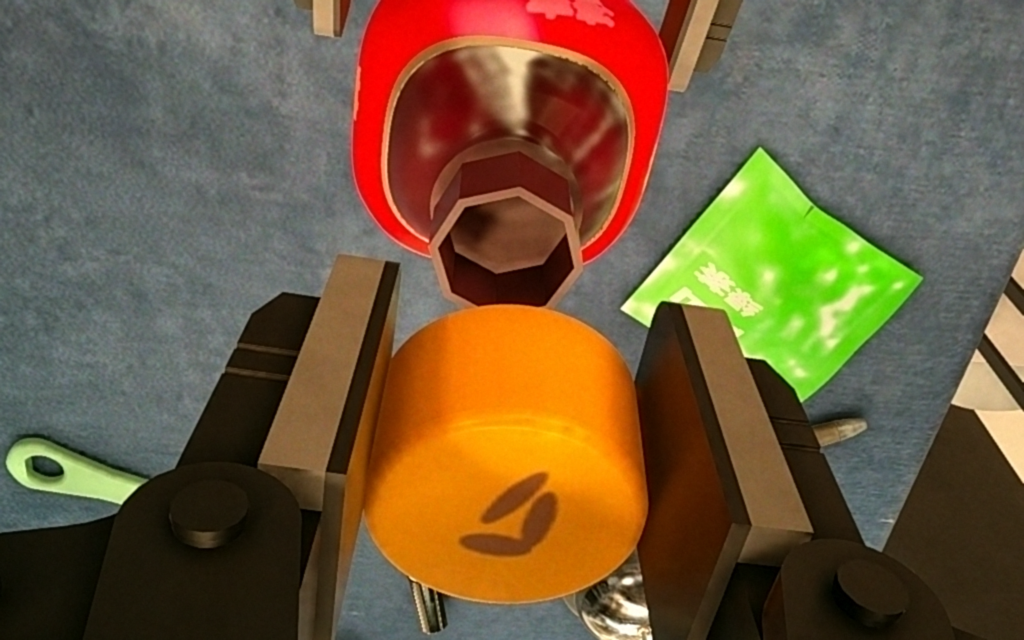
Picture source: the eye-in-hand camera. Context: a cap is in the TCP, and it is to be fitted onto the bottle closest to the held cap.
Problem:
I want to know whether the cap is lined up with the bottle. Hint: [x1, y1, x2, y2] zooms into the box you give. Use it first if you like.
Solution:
[230, 0, 790, 560]
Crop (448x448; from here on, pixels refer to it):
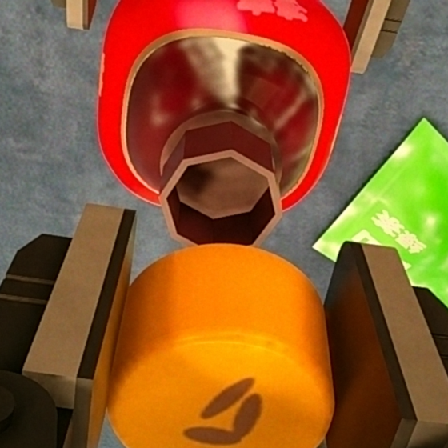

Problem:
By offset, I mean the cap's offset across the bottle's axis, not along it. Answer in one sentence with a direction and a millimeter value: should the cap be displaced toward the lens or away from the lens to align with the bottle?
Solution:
It should be displaced 4 mm away from the lens.

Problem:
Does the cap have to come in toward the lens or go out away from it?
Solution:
out

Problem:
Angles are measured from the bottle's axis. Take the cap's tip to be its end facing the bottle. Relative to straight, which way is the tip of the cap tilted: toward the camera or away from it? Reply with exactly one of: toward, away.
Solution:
toward

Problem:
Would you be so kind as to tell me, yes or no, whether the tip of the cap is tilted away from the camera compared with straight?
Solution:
No
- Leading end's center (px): (222, 323)
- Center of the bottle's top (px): (221, 206)
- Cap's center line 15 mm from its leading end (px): (220, 401)
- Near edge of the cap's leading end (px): (222, 242)
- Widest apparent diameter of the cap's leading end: 204 px
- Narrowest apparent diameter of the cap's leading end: 150 px
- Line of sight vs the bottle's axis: 29 deg
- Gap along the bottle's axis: 43 mm
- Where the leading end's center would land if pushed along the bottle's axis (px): (222, 188)
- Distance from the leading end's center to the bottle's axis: 4 mm
